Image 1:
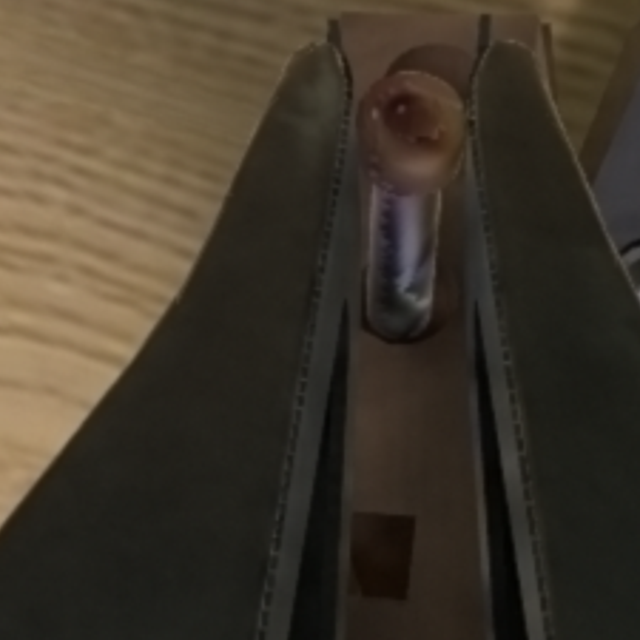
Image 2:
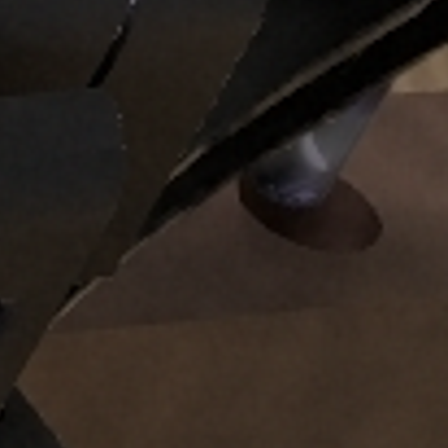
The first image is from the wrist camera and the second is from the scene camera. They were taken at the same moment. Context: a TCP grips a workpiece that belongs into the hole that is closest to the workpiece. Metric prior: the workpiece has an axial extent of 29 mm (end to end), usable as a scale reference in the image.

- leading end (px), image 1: (399, 313)
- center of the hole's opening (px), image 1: (404, 295)
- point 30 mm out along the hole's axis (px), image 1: (353, 86)
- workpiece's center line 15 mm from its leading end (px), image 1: (403, 213)
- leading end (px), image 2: (282, 181)
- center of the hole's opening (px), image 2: (308, 205)
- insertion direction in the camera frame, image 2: [-0.34, 0.83, 0.44]
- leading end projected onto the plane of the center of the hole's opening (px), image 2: (270, 211)
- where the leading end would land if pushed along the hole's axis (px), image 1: (402, 327)
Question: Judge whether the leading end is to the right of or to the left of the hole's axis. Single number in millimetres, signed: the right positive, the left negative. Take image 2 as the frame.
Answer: -2
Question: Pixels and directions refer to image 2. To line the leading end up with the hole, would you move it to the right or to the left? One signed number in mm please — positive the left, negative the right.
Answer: -2
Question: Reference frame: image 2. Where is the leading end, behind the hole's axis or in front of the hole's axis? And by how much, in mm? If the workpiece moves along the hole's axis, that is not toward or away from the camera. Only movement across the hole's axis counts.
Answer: 2 mm in front
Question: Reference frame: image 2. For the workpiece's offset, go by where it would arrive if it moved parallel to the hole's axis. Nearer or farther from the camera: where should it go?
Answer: farther
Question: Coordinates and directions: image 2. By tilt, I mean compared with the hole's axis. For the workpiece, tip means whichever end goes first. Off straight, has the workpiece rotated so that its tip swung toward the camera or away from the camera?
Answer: Away from the camera
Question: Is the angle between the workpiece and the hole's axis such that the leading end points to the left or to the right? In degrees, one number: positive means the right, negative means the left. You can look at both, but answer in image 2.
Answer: -7.1
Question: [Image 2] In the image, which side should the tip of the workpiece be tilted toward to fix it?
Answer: Right
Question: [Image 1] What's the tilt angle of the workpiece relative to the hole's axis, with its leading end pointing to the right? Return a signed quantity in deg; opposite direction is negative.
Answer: -9.0
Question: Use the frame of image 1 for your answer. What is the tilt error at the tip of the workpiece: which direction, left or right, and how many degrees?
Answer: Left, 9.0°
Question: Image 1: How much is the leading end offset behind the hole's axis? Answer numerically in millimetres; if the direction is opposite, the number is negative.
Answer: -3
